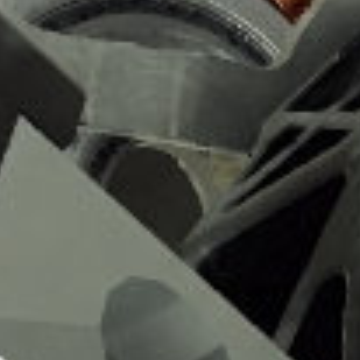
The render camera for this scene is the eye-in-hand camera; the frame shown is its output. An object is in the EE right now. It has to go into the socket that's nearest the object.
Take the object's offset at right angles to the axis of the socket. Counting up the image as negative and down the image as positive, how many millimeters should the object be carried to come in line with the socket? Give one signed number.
+2.3 mm

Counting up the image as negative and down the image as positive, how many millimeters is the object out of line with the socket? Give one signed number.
-2.3 mm

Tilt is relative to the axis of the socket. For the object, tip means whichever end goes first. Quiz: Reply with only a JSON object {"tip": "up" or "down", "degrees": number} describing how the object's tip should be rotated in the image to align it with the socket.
{"tip": "down", "degrees": 8.5}

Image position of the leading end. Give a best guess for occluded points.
[234, 162]

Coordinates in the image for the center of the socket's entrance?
[168, 209]

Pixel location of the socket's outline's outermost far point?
[224, 189]

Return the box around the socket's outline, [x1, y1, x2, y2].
[105, 139, 229, 281]

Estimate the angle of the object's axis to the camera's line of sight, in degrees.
34.3°

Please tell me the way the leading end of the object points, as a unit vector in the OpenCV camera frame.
[-0.60, 0.11, 0.79]

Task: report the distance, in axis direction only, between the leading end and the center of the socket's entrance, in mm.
14.2 mm

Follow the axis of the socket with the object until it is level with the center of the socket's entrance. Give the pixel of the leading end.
[160, 189]
